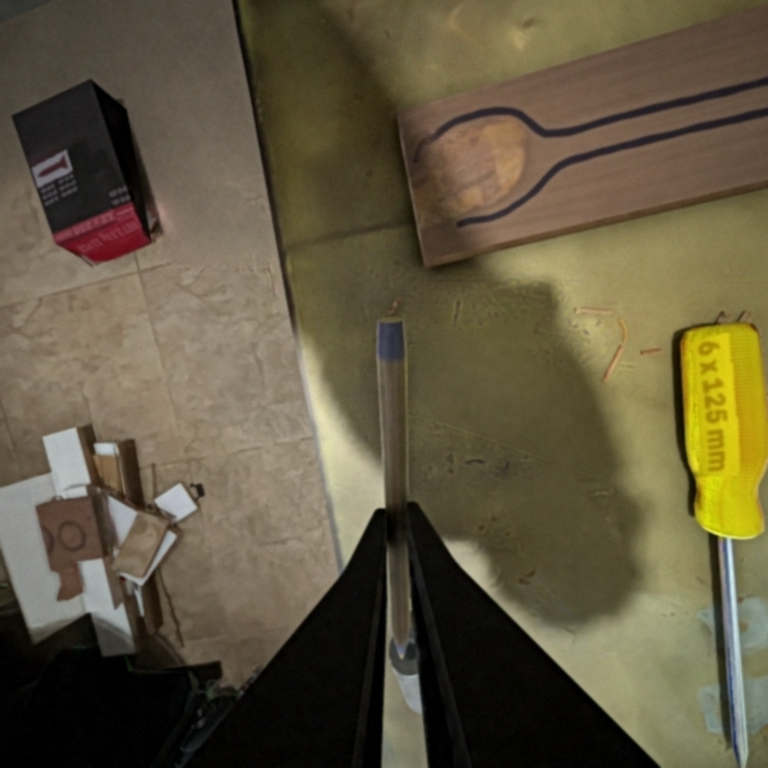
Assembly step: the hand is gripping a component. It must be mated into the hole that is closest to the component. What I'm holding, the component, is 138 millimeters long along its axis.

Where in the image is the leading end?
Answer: (401, 656)
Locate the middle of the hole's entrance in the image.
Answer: (409, 649)
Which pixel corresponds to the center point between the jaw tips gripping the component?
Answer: (396, 521)
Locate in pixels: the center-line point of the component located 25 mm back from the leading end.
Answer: (400, 618)
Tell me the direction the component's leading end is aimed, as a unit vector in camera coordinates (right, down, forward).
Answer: [0.04, 0.91, 0.41]
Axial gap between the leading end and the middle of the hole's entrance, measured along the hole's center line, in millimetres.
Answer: 4 mm
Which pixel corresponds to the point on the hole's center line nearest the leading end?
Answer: (408, 644)
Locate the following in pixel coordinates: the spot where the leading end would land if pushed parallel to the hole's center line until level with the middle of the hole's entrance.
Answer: (403, 661)
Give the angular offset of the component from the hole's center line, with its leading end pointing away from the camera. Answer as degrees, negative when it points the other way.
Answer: 0
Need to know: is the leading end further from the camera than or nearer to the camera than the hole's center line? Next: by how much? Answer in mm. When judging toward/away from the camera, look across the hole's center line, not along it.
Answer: 3 mm nearer
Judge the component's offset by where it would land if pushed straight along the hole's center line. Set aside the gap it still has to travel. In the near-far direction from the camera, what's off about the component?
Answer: It's too near the camera.
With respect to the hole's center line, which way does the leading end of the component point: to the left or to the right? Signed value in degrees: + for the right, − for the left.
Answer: -10
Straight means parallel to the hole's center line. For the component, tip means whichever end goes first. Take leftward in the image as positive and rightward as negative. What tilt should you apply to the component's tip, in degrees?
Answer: -10°
